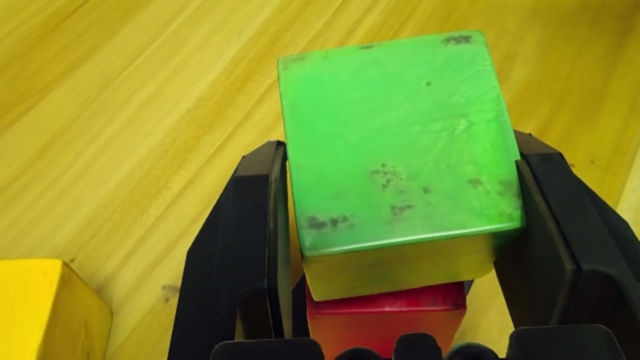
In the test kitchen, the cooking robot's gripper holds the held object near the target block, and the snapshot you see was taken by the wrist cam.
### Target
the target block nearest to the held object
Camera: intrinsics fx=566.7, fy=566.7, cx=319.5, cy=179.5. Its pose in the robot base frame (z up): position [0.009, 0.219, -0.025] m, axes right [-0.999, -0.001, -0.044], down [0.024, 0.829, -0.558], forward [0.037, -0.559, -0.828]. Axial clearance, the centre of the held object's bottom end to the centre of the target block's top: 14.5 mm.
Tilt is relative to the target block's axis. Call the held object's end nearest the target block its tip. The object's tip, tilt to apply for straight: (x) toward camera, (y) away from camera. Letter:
x

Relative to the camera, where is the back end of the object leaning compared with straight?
Toward the camera

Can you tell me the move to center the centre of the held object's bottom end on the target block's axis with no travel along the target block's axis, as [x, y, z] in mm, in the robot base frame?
[0.4, 0.3, 0.0]

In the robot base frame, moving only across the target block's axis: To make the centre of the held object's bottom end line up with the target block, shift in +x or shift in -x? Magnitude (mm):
+x, 0.4 mm

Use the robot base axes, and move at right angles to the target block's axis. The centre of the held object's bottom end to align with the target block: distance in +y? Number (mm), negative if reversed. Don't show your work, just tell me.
0.3

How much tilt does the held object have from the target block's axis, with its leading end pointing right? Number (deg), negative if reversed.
-1.6

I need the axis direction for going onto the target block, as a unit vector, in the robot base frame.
[0.00, 0.00, -1.00]

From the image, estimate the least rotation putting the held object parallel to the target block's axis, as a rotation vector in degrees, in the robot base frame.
[11, 0, 0]

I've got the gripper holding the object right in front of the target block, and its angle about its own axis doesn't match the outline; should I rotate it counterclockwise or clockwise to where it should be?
Rotate it 5.8° clockwise.

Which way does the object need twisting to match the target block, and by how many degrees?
Clockwise, 5.8°

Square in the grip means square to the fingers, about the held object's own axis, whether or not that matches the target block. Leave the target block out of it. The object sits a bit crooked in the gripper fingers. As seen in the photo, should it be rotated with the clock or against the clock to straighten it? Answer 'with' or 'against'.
with

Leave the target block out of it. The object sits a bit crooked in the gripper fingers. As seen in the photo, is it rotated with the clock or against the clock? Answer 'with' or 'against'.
against

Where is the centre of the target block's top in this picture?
(380, 238)

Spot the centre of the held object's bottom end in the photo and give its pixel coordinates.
(385, 208)

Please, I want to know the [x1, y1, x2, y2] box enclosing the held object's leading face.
[293, 123, 487, 303]

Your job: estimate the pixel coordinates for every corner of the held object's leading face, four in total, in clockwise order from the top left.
(293, 145), (448, 123), (487, 278), (313, 303)

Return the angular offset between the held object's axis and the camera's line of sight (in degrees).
20.2 degrees

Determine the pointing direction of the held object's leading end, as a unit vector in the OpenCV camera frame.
[0.04, 0.39, 0.92]

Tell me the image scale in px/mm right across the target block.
3.9

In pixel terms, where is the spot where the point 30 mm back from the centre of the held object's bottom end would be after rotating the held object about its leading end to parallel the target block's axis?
(393, 128)

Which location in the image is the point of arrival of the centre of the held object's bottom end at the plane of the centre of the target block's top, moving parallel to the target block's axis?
(382, 237)
